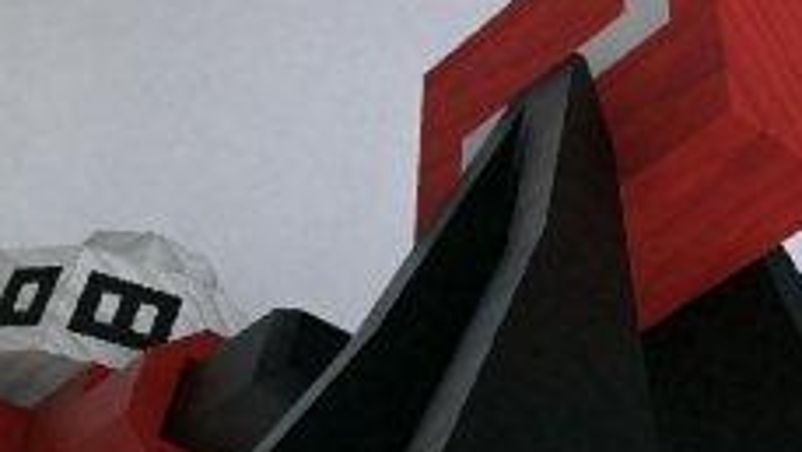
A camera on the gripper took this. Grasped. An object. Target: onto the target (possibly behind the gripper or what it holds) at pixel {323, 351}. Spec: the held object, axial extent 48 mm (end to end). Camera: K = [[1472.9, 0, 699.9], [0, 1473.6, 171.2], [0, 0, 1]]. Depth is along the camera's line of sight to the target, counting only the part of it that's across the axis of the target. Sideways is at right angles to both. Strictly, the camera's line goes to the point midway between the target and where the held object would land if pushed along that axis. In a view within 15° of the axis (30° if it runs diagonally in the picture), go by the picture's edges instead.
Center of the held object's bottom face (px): [478, 229]
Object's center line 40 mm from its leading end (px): [719, 51]
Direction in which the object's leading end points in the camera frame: [-0.72, 0.50, 0.48]
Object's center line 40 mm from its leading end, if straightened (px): [703, 85]
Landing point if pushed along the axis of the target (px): [345, 313]
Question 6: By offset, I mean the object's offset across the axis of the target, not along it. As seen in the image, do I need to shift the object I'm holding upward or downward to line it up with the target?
downward
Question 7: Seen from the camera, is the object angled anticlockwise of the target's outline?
Yes
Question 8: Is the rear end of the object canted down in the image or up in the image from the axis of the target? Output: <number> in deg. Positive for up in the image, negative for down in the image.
3.2
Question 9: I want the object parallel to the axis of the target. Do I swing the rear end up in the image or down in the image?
Down
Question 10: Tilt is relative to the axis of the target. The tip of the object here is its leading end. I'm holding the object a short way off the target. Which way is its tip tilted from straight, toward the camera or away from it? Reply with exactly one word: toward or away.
toward
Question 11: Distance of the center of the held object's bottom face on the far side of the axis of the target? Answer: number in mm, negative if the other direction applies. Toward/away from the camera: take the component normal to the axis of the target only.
6
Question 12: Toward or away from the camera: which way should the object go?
Toward the camera
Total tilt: 10.0°
